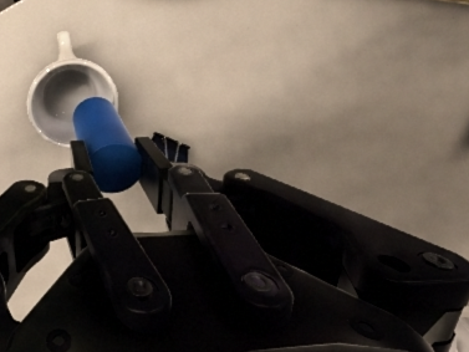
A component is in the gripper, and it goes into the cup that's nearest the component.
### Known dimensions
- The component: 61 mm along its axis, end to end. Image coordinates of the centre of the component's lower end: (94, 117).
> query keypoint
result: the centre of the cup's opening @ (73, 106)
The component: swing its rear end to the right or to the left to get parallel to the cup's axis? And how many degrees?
Left, 1 deg
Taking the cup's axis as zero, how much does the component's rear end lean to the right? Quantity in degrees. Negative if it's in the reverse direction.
+1
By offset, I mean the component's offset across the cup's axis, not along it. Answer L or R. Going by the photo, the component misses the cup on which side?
R
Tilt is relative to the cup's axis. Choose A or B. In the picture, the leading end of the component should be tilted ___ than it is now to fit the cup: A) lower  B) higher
A
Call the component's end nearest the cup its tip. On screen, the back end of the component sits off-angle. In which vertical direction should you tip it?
Up
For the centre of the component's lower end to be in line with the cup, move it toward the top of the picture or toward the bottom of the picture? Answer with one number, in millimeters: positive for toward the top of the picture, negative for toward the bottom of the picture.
+5.8
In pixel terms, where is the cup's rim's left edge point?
(31, 106)
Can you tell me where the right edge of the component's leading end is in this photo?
(116, 117)
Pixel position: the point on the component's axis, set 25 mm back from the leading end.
(101, 135)
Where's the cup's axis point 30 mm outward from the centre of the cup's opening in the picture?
(77, 116)
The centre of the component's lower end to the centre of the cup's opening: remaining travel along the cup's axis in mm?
Can't tell exactly from nearly end-on: about 0 to 20 mm. A look from the side would help.
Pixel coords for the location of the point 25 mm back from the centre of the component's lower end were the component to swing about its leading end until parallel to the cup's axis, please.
(100, 127)
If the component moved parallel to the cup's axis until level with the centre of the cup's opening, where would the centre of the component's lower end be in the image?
(92, 114)
